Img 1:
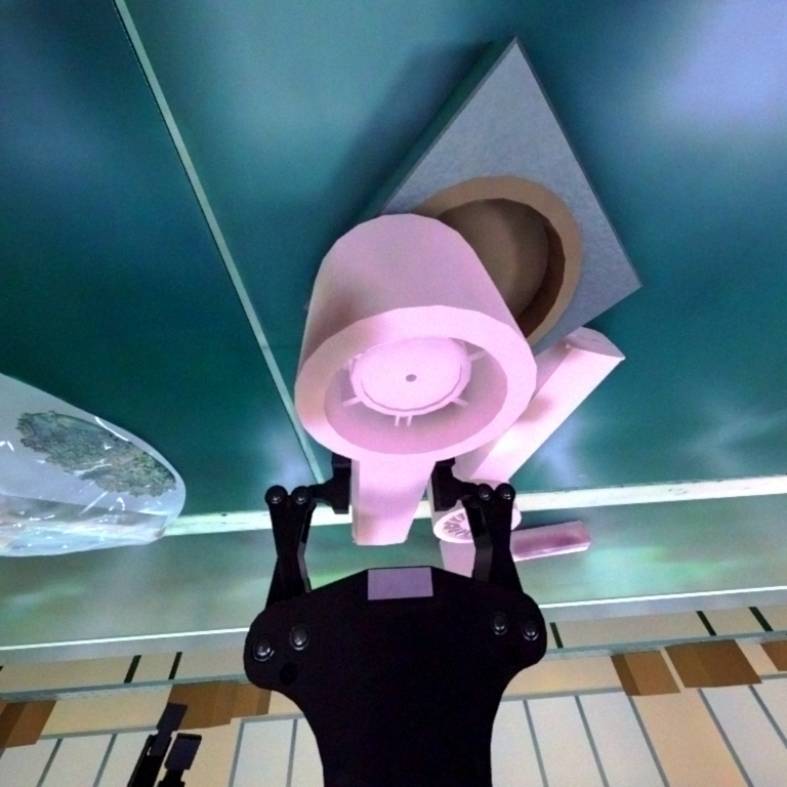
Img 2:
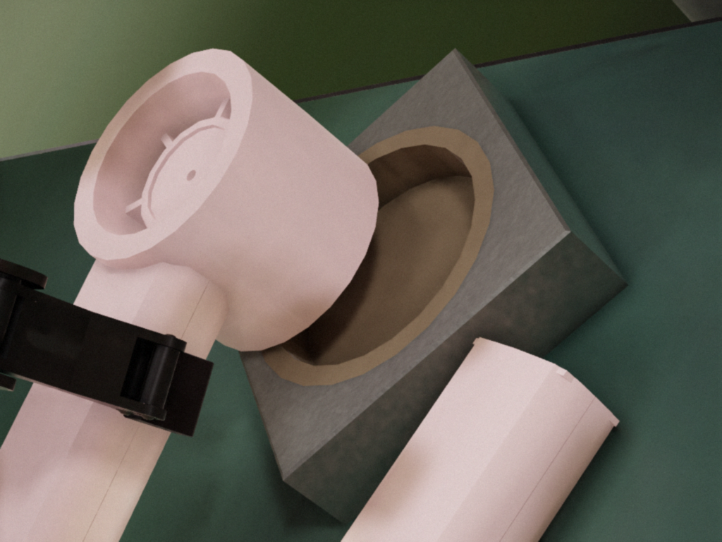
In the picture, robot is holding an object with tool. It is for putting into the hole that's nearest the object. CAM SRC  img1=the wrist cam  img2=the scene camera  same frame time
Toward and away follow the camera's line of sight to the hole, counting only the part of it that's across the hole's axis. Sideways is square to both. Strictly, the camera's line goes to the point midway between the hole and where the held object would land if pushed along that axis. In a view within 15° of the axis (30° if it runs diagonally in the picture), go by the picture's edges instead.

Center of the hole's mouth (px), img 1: [473, 298]
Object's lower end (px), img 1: [399, 304]
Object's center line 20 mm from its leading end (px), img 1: [405, 339]
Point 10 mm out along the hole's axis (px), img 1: [479, 312]
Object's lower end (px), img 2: [289, 249]
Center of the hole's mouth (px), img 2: [370, 252]
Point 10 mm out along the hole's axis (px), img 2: [344, 231]
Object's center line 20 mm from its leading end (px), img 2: [237, 210]
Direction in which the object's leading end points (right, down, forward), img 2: [0.64, 0.49, 0.59]
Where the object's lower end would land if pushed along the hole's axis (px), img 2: [297, 256]
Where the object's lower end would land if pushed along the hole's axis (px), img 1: [398, 299]

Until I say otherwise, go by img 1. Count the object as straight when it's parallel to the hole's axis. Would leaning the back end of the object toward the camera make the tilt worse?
No

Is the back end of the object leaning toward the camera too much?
No

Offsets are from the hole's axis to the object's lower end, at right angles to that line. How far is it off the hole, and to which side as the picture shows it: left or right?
25.9 mm to the left

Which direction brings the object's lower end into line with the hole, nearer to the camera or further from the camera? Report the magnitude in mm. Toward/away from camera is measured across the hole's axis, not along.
10.1 mm further

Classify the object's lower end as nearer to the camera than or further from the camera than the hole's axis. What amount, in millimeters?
10.1 mm nearer

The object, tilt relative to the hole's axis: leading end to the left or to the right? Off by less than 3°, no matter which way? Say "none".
none

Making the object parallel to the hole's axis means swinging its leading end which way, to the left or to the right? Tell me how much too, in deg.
0.1° right

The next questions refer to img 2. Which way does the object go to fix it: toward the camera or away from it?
Toward the camera, 24.8 mm.
